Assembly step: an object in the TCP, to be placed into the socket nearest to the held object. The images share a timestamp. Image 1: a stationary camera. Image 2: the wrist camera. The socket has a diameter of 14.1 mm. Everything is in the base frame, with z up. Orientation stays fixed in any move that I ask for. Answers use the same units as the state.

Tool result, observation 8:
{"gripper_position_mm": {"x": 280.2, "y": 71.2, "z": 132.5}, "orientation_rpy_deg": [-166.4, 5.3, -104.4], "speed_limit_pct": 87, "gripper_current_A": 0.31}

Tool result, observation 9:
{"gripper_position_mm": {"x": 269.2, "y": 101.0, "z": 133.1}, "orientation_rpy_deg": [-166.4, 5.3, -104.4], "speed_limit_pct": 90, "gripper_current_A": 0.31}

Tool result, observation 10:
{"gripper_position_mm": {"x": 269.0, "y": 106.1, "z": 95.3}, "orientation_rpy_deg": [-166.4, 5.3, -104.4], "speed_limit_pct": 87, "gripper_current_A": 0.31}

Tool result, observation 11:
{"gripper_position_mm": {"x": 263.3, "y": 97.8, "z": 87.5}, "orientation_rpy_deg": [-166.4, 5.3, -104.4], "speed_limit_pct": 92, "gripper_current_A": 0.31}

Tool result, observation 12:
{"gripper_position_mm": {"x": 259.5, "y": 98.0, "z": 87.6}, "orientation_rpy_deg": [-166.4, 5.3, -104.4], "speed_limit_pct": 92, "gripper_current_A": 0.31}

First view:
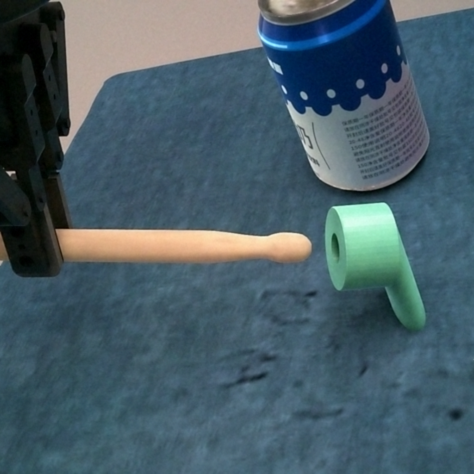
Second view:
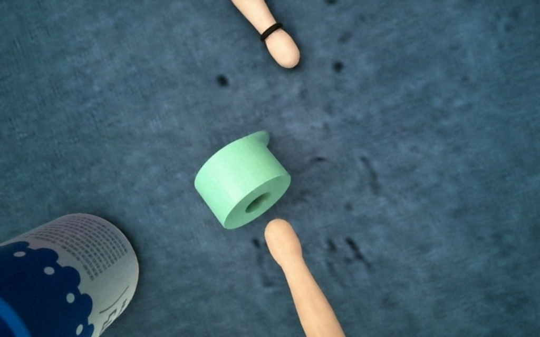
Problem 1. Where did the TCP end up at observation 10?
{"x": 269.0, "y": 106.1, "z": 95.3}
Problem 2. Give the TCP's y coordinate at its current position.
98.0 mm
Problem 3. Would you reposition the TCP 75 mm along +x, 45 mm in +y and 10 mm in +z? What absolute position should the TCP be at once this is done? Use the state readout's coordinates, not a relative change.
{"x": 334.5, "y": 143.0, "z": 97.6}
